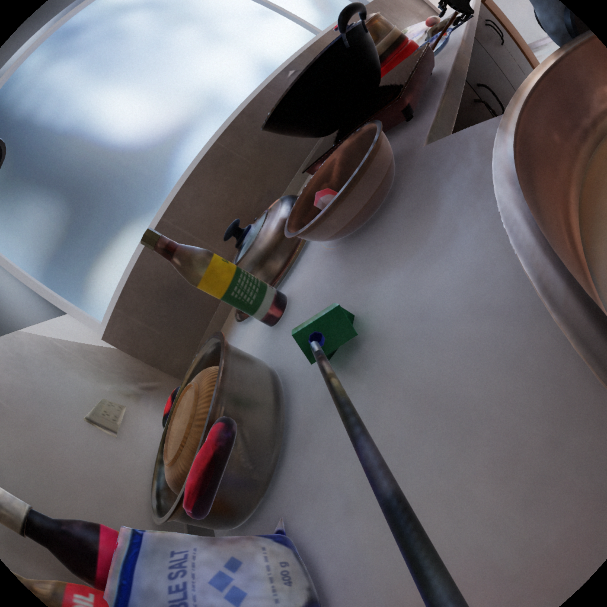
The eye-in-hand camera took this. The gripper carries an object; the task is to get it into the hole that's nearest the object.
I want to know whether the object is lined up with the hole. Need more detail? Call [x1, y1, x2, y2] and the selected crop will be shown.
[270, 300, 370, 400]
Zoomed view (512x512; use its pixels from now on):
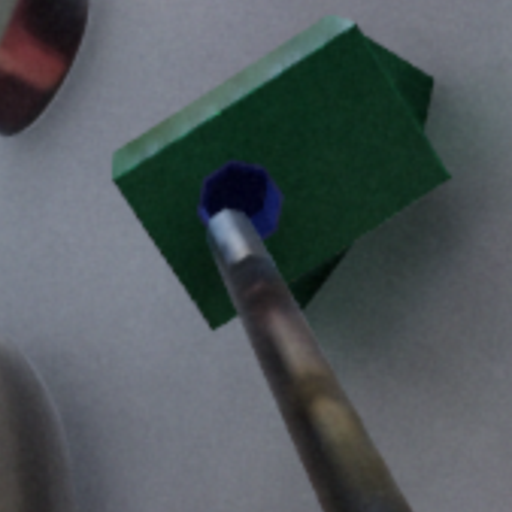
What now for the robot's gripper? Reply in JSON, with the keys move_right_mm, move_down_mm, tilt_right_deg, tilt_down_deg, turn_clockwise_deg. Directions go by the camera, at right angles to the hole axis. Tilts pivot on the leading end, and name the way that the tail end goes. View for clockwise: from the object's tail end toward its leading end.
{"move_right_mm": 2.1, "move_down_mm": -3.2, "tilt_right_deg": -2, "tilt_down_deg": -1, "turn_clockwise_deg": 0}
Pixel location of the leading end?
(230, 233)
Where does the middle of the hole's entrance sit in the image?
(240, 205)
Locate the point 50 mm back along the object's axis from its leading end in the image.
(276, 328)
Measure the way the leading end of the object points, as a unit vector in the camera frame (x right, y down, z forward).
[-0.07, -0.08, 0.99]
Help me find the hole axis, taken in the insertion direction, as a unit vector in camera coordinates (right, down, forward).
[-0.04, -0.06, 1.00]
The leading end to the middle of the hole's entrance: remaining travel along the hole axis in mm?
Hard to tell from nearly end-on: about 3 to 26 mm. A side view would settle it.
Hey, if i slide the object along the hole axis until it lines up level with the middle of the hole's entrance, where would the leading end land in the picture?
(227, 225)
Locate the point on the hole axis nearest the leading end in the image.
(244, 213)
